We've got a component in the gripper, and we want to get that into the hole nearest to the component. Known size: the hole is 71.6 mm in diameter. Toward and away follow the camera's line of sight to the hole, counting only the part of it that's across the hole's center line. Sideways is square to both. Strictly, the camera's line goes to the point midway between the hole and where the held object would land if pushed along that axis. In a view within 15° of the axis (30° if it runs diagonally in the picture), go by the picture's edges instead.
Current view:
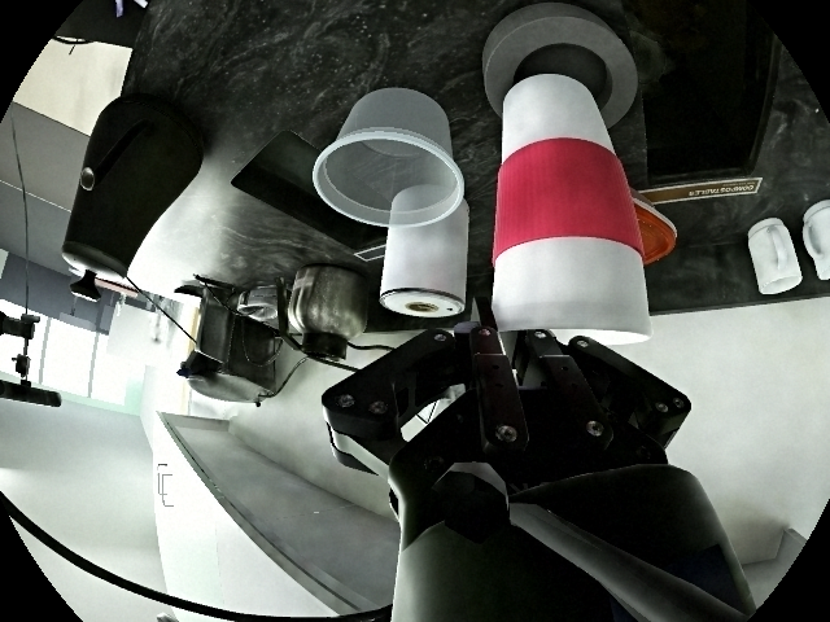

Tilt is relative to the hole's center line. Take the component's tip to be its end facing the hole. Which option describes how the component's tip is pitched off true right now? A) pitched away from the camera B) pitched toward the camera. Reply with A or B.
B
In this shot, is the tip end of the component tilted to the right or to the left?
It's tilted to the right.
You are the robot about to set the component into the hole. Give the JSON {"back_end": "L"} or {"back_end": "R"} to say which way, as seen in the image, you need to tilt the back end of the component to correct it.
{"back_end": "R"}
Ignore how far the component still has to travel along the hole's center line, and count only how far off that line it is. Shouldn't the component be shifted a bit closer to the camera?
Yes
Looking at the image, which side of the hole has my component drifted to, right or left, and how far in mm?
Left, 15.3 mm
